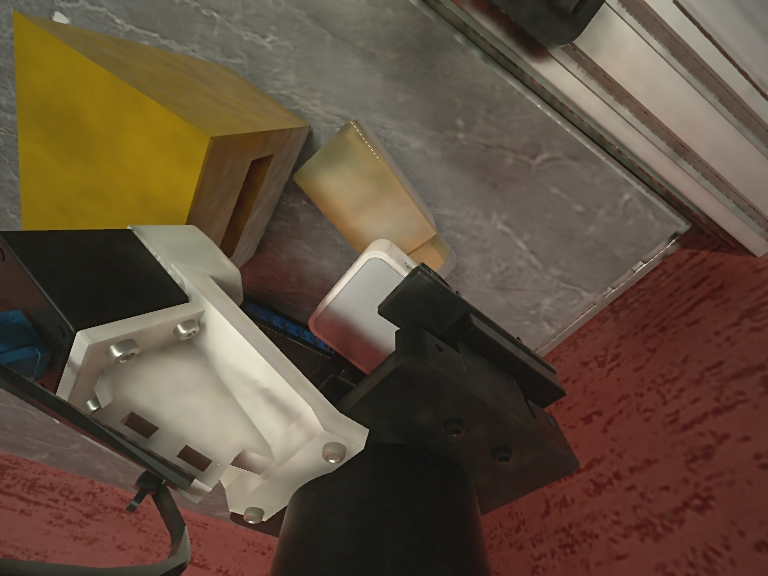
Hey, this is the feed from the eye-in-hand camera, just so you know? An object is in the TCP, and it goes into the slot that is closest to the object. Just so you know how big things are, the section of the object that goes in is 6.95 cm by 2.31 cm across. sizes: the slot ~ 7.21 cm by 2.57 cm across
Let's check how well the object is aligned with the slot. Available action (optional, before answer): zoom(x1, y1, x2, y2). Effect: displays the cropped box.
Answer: zoom(150, 70, 440, 360)
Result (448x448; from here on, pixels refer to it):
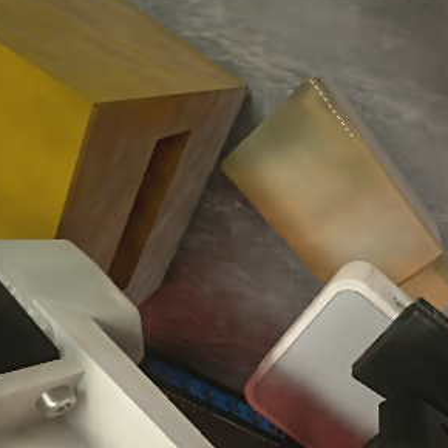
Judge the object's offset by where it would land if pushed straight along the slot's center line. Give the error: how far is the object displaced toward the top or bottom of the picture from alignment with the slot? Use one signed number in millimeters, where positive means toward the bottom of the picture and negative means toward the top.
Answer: +2.6 mm
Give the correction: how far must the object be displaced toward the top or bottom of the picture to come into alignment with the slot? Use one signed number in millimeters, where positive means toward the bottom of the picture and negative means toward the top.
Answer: -2.6 mm
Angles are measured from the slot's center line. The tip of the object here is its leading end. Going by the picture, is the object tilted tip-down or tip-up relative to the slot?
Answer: tip-up
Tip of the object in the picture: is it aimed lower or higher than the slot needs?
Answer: higher
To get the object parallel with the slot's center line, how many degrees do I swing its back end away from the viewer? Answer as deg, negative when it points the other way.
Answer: +2
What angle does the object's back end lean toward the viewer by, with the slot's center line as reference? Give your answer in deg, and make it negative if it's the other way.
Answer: +2
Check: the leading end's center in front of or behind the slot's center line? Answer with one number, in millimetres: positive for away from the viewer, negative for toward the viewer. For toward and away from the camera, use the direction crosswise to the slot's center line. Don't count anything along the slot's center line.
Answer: -4.3
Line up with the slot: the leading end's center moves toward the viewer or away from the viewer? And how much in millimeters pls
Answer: away, 4.3 mm
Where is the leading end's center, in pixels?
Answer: (293, 325)
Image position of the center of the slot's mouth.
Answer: (140, 225)
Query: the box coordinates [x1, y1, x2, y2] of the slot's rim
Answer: [91, 128, 192, 316]
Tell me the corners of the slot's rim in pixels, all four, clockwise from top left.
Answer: (157, 139), (192, 128), (128, 287), (91, 316)
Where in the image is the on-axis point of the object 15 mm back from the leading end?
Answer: (324, 349)
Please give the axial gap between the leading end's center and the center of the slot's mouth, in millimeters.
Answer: 63.9 mm
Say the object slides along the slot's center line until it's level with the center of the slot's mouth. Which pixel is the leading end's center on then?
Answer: (132, 230)
